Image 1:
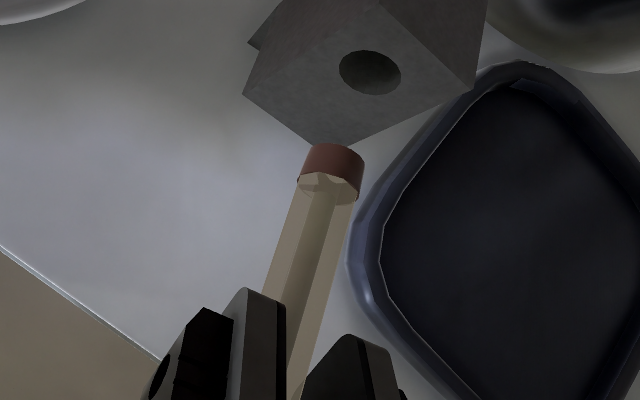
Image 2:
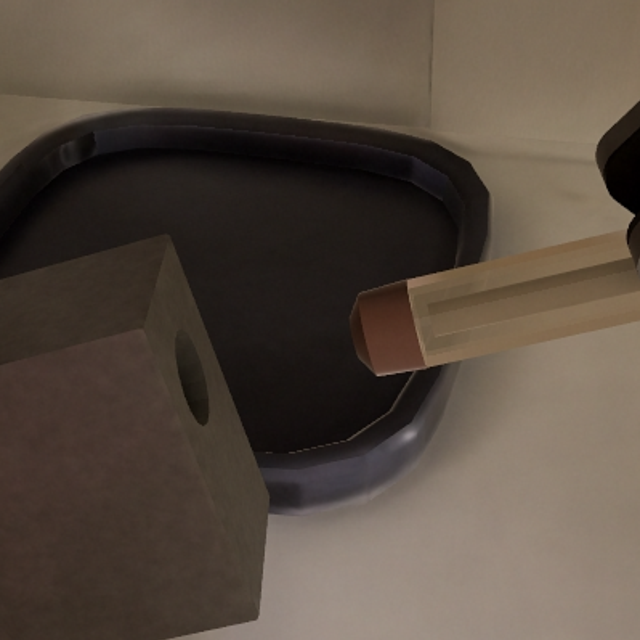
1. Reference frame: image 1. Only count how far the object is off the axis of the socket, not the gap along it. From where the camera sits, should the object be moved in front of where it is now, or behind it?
behind
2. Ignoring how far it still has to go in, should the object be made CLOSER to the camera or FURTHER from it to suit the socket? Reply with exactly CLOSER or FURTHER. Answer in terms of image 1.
FURTHER
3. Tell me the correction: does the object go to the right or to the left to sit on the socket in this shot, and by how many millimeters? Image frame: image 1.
To the right, 2 millimeters
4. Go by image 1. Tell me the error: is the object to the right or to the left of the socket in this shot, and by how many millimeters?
To the left, 2 millimeters
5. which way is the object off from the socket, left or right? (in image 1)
left
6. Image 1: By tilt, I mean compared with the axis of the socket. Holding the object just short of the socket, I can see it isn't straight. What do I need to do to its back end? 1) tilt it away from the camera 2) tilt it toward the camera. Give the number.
2
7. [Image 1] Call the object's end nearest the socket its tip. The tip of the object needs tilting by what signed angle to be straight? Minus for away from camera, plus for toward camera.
-2°
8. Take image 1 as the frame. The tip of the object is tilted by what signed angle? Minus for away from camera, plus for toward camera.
+2°
